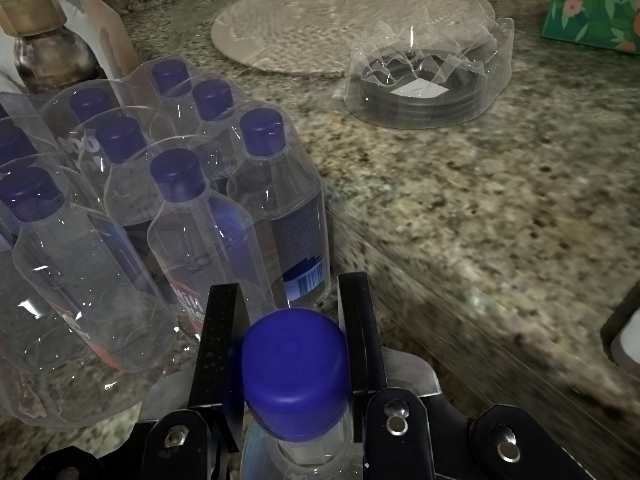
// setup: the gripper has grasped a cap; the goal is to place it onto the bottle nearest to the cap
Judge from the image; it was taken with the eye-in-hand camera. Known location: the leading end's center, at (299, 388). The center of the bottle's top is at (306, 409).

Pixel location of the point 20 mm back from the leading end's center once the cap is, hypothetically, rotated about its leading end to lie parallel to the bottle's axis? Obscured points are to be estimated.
(290, 353)
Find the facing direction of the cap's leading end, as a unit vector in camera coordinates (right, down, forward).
[0.08, 0.73, 0.68]
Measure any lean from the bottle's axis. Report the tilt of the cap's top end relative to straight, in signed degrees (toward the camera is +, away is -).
-3°
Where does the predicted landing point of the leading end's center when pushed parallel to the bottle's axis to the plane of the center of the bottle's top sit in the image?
(306, 414)
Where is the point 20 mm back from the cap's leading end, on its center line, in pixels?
(290, 349)
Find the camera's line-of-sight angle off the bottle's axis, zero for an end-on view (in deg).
22°
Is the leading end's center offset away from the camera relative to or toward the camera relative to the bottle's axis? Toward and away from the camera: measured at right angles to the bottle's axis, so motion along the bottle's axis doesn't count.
Toward
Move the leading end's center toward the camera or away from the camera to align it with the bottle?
Away
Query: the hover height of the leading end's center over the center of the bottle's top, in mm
20 mm
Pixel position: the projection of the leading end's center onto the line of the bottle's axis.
(299, 382)
